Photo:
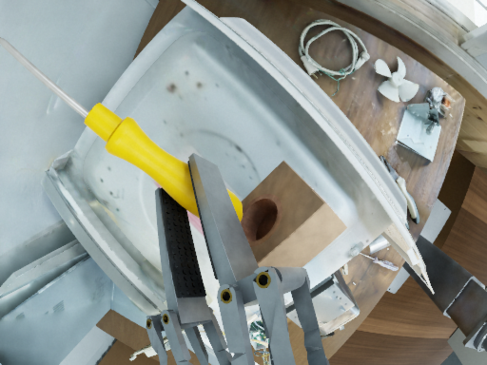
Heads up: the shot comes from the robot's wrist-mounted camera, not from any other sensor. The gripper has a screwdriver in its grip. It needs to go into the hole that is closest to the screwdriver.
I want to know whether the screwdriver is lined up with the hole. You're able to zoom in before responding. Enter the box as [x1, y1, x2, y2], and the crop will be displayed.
[110, 100, 340, 330]
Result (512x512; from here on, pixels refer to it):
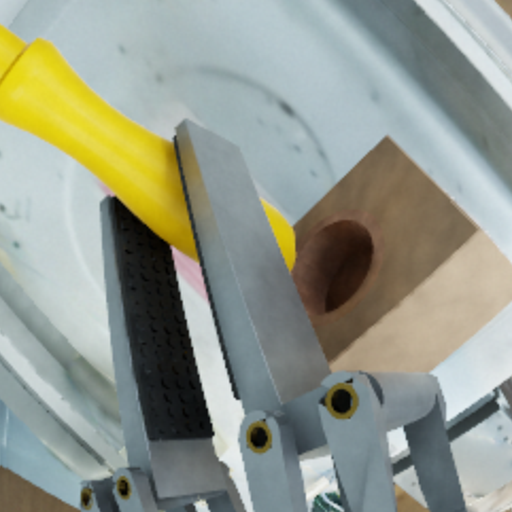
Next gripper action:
Shift the screwdriver 8.6 mm toward the top of the picture and 16.3 mm nearer to the camera. Then guide it straight in.
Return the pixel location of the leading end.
x=280, y=264
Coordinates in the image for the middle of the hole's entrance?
x=329, y=265
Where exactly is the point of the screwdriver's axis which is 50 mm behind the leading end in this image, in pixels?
x=159, y=183
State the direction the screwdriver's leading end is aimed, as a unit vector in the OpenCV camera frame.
[0.68, 0.54, 0.50]
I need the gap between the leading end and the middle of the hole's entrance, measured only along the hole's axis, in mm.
4.2 mm
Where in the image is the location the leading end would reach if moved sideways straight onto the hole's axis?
x=320, y=260
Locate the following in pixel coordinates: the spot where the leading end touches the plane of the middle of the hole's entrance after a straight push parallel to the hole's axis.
x=288, y=270
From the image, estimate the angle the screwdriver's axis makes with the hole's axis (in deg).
2.0 degrees
